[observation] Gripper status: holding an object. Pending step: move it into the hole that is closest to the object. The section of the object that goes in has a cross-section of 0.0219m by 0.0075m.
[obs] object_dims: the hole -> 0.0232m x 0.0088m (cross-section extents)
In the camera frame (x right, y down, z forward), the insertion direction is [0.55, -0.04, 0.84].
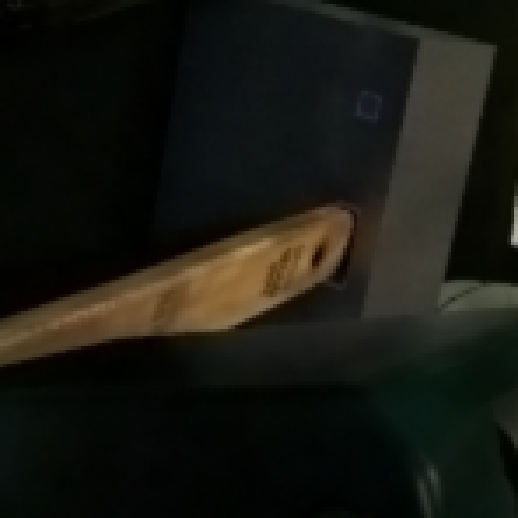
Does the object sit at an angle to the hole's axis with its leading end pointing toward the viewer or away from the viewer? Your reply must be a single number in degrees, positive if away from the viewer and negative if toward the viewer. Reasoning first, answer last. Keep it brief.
If it were straight, the object would be seen about 38° from end-on
It's seen about 28° from end-on
Its back end leans 38 - 28 = 10° toward the viewer, so its leading end points away from the viewer
Answer: 10
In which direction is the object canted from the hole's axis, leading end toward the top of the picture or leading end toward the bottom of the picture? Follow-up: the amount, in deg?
up, 5°
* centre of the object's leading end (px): (338, 236)
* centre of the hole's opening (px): (339, 245)
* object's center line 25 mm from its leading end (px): (298, 254)
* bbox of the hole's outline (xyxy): [320, 203, 359, 287]
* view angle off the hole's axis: 38°
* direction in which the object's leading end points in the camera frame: [0.36, -0.09, 0.93]
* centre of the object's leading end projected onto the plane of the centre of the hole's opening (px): (341, 236)
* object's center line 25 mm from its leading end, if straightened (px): (282, 249)
